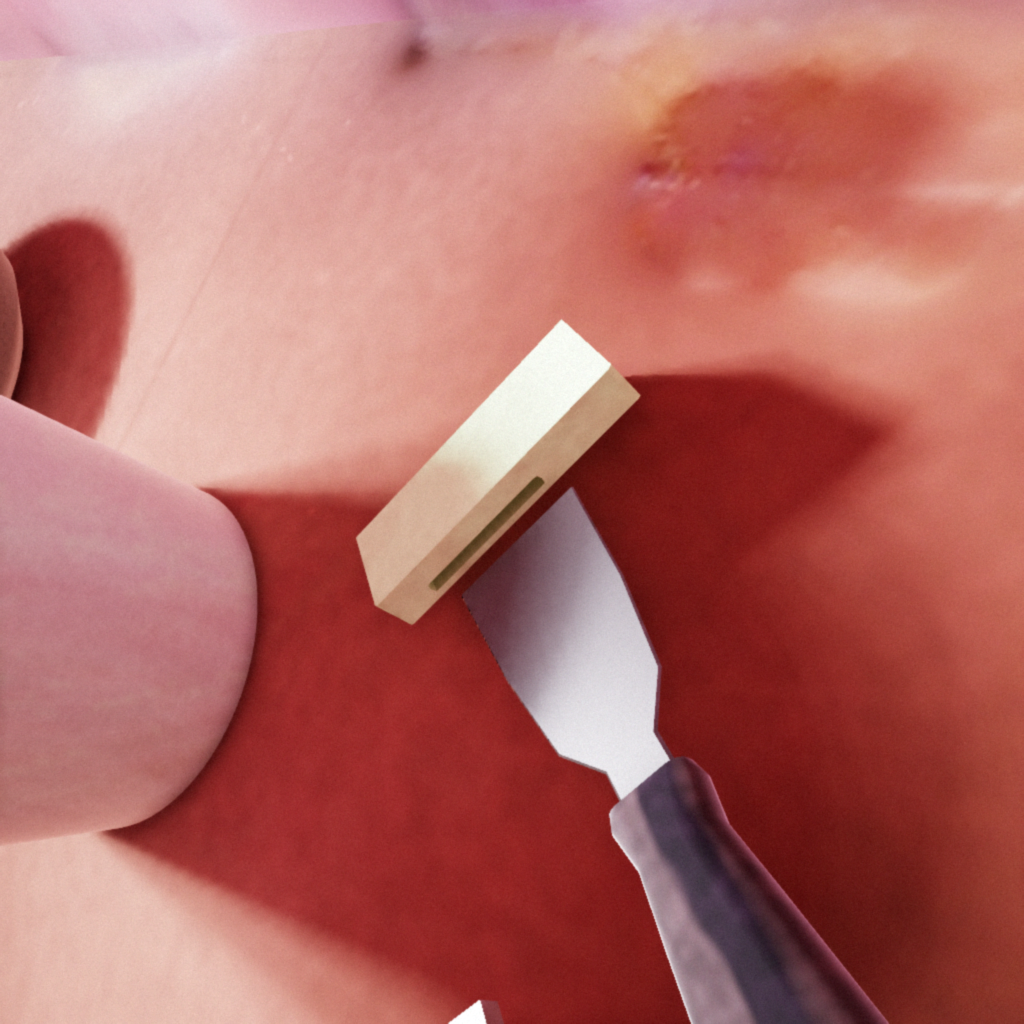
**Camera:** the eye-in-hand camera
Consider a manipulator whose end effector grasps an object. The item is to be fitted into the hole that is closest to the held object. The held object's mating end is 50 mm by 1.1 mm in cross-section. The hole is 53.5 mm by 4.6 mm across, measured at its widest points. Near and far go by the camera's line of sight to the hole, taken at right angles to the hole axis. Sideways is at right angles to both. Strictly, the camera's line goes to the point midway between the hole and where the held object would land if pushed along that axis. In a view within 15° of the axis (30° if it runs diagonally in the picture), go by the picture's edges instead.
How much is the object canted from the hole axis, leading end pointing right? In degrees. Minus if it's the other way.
0.5
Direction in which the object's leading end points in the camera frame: [-0.32, -0.55, 0.77]
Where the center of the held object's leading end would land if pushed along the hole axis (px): (500, 515)
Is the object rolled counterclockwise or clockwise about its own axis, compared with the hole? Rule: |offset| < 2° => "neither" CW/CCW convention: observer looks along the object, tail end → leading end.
neither
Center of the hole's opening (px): (485, 535)
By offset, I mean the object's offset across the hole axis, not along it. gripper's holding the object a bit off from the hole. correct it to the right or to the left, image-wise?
to the left
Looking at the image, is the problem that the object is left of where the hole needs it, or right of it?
It's right of it.
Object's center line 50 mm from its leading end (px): (578, 656)
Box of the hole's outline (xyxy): [426, 474, 546, 592]
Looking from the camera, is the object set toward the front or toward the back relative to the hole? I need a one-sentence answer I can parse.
It is set toward the front.
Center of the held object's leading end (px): (516, 542)
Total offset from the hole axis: 8.6 mm
